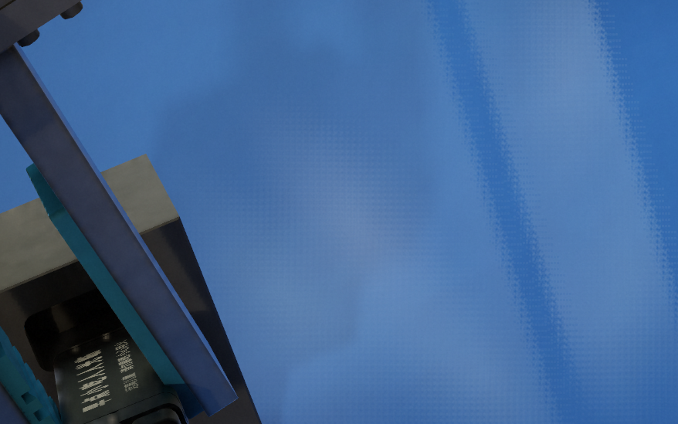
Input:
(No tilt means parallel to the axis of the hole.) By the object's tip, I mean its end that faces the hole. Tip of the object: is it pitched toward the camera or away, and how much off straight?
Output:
Away, 10°
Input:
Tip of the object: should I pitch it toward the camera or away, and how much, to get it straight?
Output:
Toward, 10°
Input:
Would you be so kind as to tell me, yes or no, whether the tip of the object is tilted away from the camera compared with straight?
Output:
Yes
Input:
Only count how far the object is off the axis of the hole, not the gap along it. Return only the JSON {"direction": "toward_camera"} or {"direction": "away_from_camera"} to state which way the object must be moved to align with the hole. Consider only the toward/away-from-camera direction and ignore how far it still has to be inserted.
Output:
{"direction": "toward_camera"}
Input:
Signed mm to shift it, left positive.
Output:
2 mm
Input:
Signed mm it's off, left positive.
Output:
-2 mm
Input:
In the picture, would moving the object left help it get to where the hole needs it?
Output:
Yes
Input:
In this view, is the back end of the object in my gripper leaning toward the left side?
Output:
Yes
